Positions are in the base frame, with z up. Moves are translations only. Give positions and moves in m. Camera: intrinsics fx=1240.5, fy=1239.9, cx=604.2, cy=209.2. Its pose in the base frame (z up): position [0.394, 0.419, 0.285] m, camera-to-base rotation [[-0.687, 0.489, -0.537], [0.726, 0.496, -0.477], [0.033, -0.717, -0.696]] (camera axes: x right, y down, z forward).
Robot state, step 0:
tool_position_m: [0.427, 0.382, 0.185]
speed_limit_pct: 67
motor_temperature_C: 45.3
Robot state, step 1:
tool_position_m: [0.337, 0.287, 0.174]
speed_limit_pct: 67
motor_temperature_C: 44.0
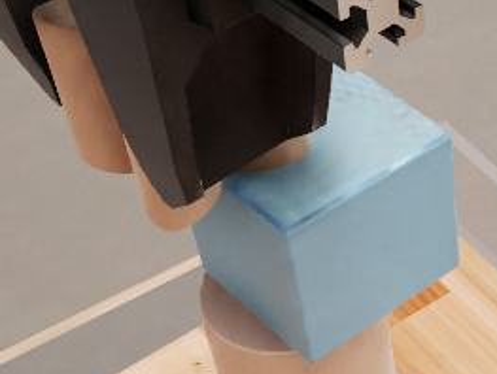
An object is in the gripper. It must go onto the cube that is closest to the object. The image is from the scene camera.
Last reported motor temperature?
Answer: 44.0 C
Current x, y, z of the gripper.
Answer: [0.337, 0.287, 0.174]
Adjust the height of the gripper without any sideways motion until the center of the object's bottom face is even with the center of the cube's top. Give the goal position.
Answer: [0.337, 0.287, 0.173]
